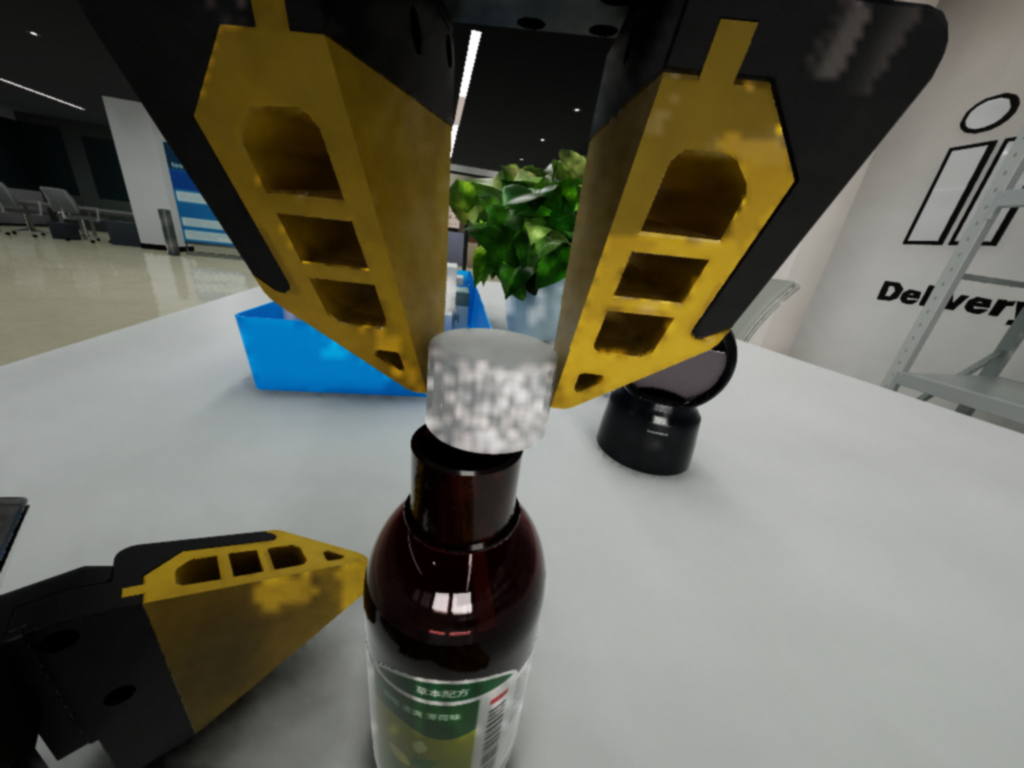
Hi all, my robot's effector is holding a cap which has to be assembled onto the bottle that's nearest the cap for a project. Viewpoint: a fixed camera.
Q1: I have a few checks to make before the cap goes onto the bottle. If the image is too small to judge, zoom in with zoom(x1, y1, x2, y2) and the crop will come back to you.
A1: zoom(340, 290, 570, 520)
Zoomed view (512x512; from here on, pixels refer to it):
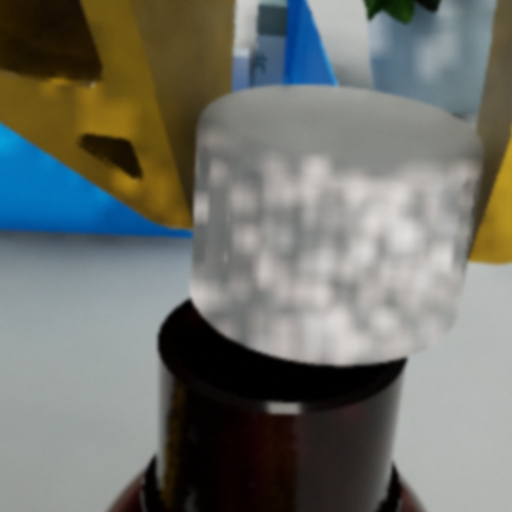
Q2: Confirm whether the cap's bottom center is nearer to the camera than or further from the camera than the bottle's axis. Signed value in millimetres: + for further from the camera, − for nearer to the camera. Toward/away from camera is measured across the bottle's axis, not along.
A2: 7
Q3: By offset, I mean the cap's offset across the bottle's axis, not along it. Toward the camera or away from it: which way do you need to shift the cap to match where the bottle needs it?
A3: Toward
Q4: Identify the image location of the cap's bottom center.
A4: [327, 289]
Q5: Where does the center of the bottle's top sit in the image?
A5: [285, 336]
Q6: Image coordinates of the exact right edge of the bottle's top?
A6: [409, 345]
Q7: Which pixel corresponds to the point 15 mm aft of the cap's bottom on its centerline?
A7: [340, 163]
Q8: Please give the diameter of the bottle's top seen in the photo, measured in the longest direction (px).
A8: 251
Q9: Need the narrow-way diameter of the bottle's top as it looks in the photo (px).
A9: 133
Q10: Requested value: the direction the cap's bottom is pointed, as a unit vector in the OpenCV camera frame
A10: [-0.12, 0.92, 0.38]
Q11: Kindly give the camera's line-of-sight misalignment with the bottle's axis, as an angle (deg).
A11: 58
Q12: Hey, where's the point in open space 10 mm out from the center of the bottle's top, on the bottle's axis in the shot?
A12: [292, 249]
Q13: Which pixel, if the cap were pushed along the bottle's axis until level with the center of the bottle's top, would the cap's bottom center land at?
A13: [325, 305]
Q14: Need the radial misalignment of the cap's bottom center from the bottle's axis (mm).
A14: 8
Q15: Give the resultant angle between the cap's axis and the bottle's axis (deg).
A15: 1
